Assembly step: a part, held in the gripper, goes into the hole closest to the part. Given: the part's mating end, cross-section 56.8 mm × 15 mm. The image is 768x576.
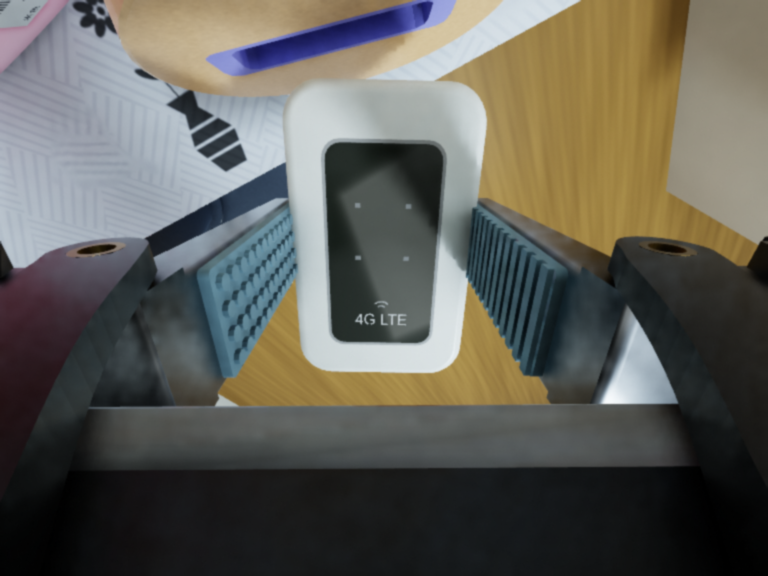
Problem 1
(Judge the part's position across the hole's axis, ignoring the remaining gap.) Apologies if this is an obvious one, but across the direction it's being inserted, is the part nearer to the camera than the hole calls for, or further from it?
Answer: nearer
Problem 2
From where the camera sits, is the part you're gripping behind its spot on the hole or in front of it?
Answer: In front
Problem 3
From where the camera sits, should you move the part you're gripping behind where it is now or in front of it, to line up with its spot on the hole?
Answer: Behind
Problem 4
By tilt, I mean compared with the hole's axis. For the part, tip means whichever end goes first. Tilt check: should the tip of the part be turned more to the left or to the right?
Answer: left
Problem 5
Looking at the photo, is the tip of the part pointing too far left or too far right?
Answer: It's pointing too far right.
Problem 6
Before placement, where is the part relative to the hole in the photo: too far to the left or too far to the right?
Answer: It's too far to the right.
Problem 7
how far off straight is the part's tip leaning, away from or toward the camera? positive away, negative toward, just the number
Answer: -2°
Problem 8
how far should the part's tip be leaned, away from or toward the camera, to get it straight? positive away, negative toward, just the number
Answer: +2°
